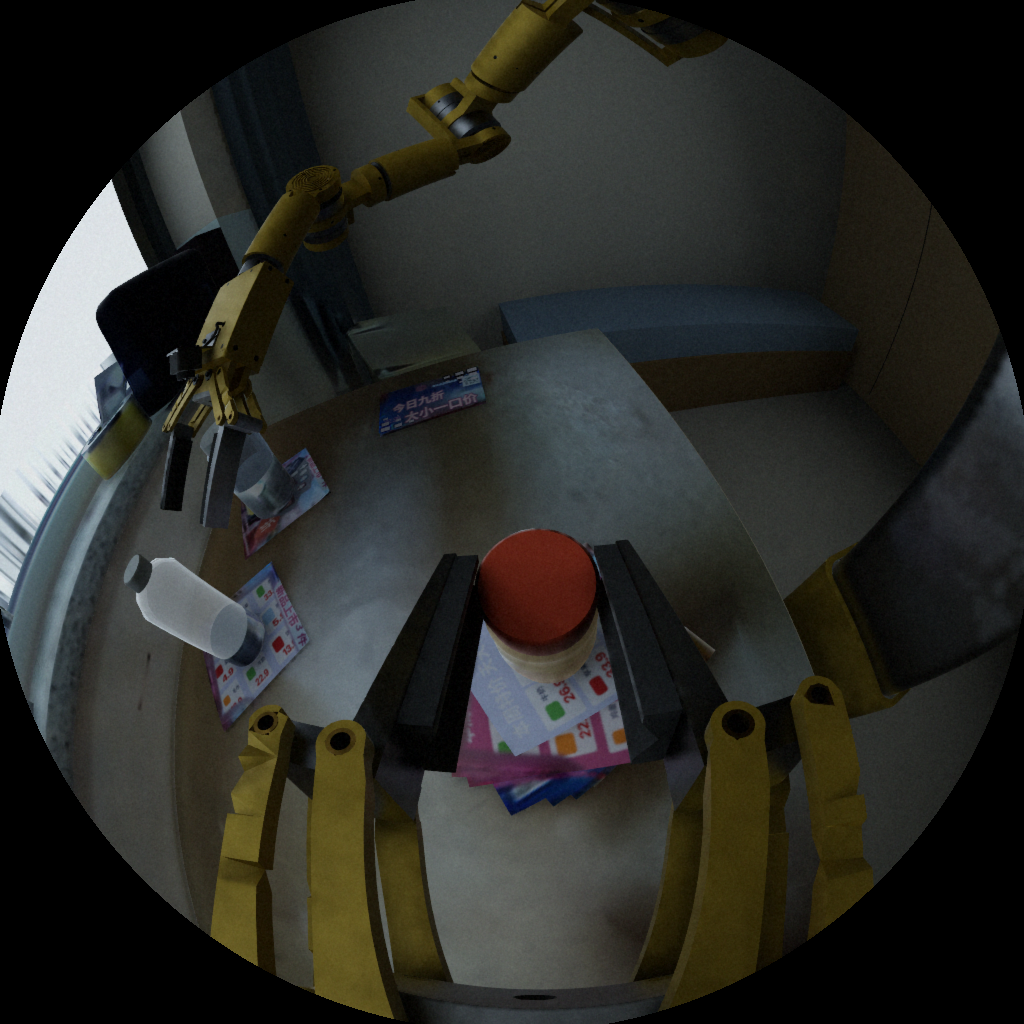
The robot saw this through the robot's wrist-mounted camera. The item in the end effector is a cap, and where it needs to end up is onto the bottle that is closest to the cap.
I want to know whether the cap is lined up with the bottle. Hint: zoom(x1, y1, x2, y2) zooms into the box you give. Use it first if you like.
zoom(360, 430, 690, 760)
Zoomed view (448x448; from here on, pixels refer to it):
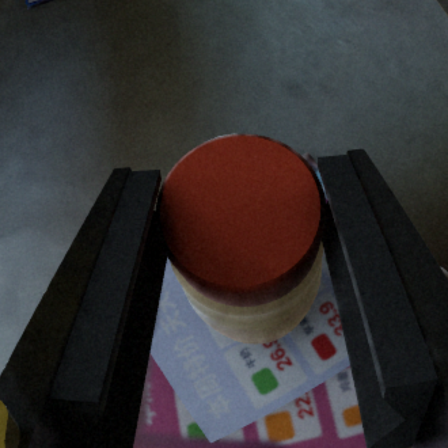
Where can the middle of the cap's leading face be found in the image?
(244, 233)
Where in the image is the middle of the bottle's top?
(234, 184)
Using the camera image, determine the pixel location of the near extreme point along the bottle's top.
(245, 241)
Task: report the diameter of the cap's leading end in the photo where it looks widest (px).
150 px
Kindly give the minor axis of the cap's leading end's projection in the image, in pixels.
140 px
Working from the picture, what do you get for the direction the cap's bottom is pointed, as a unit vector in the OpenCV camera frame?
[0.13, 0.52, 0.84]
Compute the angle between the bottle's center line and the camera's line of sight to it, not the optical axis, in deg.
28 degrees
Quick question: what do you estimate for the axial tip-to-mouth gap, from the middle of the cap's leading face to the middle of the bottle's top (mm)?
5.6 mm
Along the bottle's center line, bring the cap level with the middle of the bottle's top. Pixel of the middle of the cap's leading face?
(246, 240)
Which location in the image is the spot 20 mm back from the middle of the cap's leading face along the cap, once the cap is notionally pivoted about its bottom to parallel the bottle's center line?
(238, 201)
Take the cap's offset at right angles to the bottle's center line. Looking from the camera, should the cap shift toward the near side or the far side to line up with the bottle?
Far side
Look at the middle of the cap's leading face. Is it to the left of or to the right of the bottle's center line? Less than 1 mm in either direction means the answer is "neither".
neither
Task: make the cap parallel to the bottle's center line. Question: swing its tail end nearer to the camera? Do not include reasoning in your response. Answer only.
No
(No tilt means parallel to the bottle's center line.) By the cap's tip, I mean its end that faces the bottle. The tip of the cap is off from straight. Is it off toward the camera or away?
away
